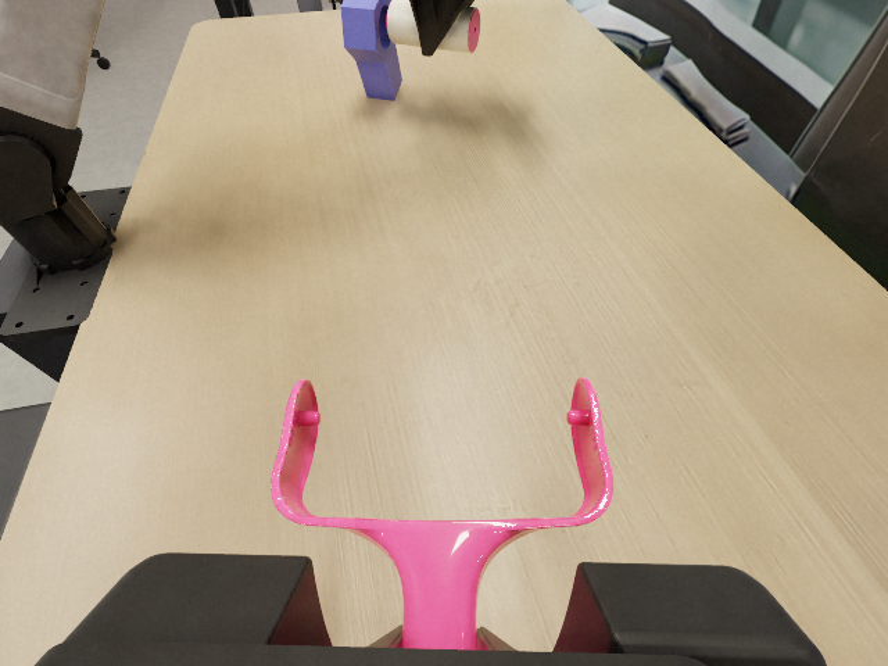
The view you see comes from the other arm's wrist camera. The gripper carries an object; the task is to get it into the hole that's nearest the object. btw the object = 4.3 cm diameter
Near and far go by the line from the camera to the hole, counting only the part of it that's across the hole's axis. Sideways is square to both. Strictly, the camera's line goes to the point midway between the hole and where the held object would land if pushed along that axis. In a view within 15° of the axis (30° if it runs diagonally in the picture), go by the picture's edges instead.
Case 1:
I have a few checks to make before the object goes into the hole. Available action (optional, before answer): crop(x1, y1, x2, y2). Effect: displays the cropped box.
crop(340, 0, 500, 160)
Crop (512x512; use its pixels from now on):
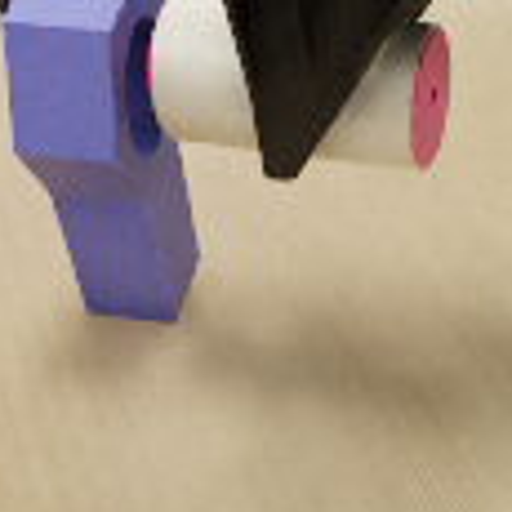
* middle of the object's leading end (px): [173, 69]
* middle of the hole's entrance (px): [146, 89]
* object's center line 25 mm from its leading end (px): [235, 77]
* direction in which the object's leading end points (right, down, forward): [-0.93, -0.27, 0.23]
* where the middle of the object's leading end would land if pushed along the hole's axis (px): [145, 67]

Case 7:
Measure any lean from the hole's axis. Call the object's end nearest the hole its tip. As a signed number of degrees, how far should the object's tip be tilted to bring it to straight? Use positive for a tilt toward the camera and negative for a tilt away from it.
+6°

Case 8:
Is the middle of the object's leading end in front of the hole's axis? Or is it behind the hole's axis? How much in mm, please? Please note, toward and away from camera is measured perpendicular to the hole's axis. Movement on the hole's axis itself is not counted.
Hard to tell from this view: somewhere between 12.0 mm in front and 8.0 mm behind. I'd look again from closer, or from another side.
